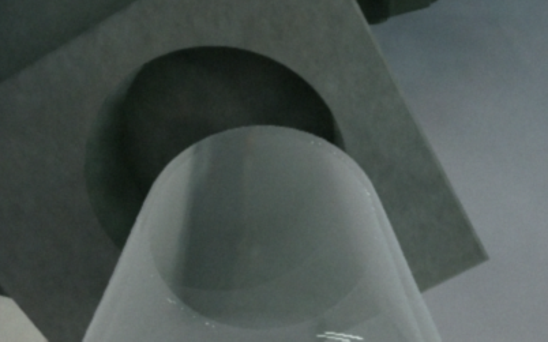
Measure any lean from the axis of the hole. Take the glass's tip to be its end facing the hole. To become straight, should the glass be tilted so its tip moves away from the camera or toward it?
It should be tilted so its tip moves away from the camera.
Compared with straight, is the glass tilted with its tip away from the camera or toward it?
It's tilted with its tip toward the camera.
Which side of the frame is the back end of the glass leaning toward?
Right
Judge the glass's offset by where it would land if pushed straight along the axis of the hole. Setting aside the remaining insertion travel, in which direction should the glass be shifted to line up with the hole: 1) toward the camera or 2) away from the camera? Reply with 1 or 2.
1
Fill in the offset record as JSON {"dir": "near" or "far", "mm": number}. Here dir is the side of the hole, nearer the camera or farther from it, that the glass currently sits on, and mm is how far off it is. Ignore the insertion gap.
{"dir": "far", "mm": 15}
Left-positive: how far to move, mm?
15 mm
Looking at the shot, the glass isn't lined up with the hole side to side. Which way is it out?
Right
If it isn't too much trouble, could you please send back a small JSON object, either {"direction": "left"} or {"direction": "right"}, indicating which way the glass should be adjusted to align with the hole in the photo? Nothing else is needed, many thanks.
{"direction": "left"}
